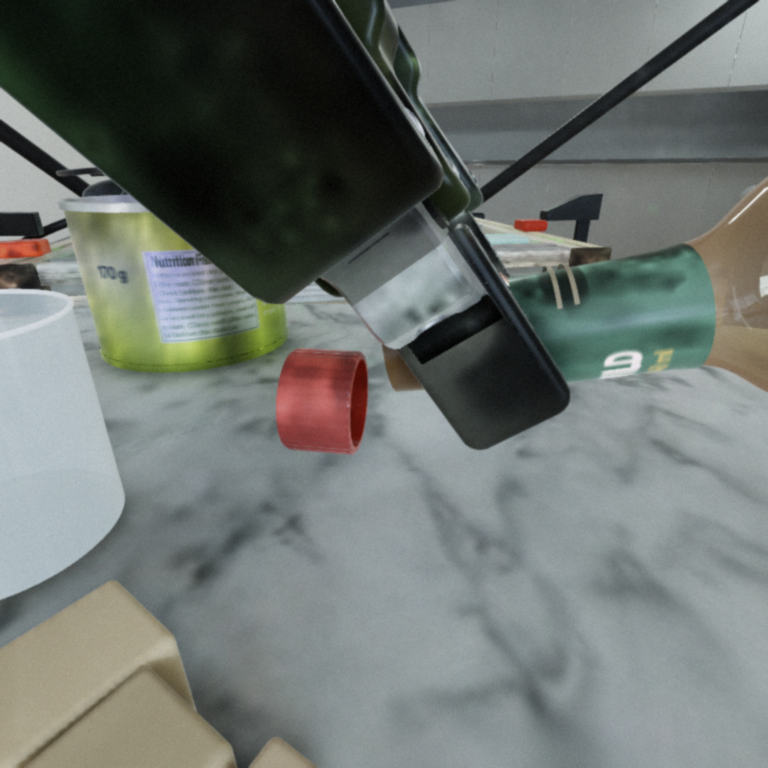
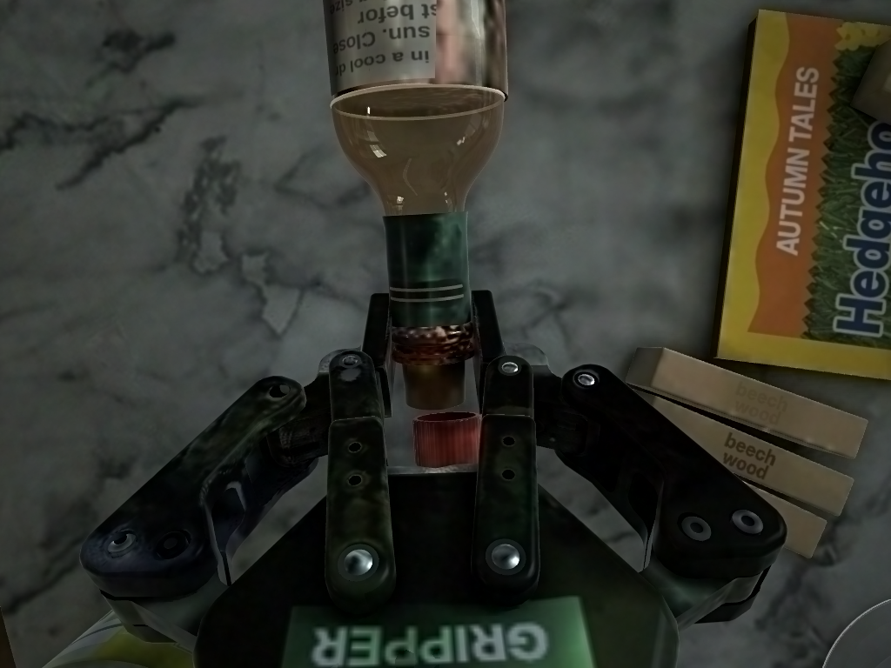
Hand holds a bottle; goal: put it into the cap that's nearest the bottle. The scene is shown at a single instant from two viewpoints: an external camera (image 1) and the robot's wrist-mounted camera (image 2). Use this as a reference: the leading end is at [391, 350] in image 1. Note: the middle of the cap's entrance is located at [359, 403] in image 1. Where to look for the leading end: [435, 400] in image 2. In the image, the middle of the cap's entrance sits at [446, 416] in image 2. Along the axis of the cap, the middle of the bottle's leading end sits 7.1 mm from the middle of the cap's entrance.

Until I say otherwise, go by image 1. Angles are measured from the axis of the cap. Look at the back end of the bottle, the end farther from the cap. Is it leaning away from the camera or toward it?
Toward it
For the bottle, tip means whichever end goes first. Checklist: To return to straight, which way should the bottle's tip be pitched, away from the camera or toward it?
The tip should be pitched 5° toward the camera.
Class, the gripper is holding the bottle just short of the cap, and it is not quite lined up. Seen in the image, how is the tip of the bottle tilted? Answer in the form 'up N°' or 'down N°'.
down 11°
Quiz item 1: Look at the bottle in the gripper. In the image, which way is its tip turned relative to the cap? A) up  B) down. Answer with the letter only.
B
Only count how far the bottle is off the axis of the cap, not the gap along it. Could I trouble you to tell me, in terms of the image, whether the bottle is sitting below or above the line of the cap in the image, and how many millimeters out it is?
Above, 12.3 mm
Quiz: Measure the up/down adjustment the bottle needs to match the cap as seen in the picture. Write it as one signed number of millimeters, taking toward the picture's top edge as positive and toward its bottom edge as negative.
-12.3 mm
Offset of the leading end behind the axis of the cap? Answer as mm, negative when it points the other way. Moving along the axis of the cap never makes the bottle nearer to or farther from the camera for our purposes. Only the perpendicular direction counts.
-1.9
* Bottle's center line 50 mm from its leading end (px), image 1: [635, 313]
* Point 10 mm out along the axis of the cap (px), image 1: [402, 405]
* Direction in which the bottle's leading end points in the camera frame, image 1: [-0.96, 0.13, 0.23]
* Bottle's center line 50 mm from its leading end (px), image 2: [426, 243]
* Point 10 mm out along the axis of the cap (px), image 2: [444, 387]
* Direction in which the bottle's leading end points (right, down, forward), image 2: [0.05, 0.98, 0.21]
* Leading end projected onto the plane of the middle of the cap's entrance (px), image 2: [436, 422]
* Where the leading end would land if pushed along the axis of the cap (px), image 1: [360, 348]
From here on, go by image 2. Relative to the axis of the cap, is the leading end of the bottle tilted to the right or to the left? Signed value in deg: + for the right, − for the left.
0
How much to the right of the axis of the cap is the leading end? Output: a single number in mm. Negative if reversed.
-3.3
